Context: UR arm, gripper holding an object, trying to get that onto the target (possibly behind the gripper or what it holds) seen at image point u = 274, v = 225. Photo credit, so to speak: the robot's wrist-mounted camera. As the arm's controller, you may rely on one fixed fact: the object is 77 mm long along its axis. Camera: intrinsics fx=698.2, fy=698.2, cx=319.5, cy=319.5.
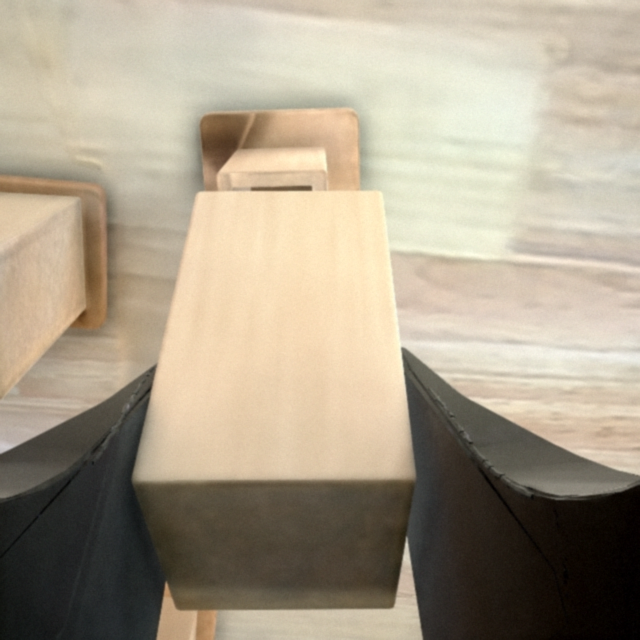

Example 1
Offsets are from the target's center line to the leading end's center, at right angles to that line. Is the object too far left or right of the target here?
right
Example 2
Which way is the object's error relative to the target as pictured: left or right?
Right
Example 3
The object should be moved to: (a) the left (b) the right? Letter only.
a
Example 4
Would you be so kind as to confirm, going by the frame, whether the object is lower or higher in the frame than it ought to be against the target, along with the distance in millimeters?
Lower, 2.7 mm
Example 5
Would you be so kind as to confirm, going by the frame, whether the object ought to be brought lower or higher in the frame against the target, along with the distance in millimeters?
Higher, 2.7 mm
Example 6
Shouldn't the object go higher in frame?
Yes
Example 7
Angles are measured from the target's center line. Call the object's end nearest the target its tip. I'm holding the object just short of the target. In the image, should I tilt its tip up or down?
Down
